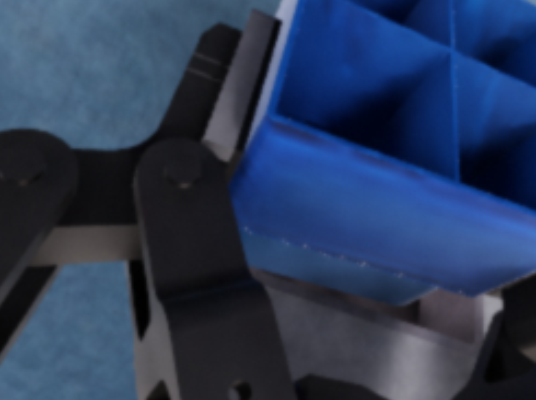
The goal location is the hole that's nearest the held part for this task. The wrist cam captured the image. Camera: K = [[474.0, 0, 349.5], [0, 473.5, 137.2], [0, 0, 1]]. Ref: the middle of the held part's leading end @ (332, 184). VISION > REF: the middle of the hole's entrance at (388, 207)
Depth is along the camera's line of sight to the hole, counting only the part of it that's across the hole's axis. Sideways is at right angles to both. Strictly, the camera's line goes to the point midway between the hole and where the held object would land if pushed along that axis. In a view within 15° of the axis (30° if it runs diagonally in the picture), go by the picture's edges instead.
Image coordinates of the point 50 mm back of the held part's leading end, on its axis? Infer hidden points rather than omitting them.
(426, 79)
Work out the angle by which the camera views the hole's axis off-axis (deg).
39 degrees
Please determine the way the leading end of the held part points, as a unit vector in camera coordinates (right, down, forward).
[-0.43, 0.52, 0.74]
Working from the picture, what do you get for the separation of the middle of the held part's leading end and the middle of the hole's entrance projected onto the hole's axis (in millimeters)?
3 mm
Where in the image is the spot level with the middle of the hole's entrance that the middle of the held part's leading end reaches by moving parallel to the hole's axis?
(328, 189)
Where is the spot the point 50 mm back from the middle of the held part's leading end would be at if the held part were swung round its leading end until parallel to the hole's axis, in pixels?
(423, 77)
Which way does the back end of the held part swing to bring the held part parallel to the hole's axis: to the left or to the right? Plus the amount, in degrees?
Left, 1 degree
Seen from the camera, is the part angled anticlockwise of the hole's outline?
Yes
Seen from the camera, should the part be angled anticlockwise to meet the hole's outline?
No
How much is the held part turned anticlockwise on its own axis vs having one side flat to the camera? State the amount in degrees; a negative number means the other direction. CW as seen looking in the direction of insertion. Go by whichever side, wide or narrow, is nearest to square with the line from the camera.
28
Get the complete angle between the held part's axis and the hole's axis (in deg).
1 degree
